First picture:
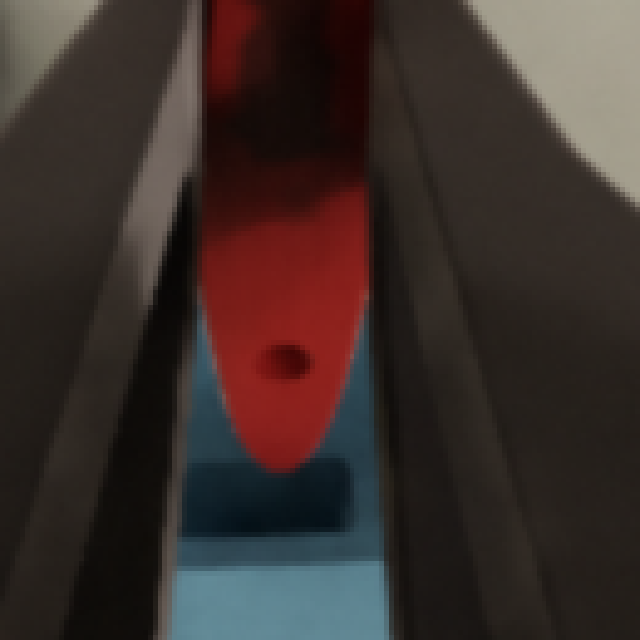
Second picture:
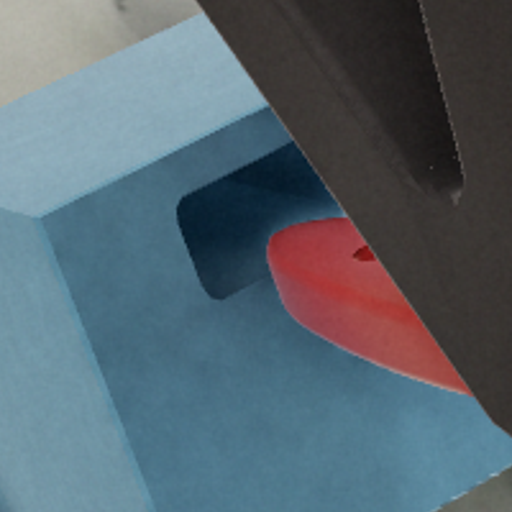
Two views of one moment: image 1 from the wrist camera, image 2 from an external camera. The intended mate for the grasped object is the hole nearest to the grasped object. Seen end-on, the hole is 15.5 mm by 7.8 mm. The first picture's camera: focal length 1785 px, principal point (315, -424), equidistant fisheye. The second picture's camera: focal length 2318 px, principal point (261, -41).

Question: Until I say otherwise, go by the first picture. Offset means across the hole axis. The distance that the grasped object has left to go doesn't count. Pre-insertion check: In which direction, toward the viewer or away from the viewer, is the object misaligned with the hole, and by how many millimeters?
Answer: Away from the viewer, 3.1 mm

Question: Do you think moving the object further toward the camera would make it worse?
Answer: No

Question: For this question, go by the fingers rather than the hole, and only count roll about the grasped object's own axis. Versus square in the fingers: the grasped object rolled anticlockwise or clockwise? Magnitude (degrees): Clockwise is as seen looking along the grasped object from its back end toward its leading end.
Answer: Anticlockwise, 3.4 degrees

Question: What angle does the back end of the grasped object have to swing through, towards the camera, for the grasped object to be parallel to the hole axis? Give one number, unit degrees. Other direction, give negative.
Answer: -1.3

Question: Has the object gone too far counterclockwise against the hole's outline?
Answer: No

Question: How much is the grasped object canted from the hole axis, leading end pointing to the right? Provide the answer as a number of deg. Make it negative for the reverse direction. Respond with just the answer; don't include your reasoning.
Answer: 1.4

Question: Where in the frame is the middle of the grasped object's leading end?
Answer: (279, 451)

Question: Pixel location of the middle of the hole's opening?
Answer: (256, 497)

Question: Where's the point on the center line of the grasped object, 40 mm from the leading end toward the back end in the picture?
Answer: (285, 86)

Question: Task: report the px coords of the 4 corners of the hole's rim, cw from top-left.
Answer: (156, 462), (348, 456), (359, 531), (160, 539)

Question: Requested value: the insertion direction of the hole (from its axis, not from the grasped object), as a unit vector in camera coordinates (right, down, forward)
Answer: [-0.05, 0.91, 0.41]

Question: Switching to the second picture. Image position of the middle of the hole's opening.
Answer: (284, 206)

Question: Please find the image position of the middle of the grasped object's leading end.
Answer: (290, 261)

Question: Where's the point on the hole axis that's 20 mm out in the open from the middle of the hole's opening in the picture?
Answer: (430, 240)

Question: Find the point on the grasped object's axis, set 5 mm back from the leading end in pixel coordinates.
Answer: (325, 268)

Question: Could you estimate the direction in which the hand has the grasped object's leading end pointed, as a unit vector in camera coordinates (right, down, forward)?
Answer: [-0.45, 0.02, 0.89]

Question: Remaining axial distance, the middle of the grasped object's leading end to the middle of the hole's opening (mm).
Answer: 2.3 mm

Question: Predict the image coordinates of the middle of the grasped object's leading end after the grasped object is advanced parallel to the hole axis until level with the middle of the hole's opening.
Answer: (275, 257)

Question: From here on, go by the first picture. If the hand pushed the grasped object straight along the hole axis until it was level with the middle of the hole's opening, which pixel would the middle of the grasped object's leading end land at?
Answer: (278, 468)
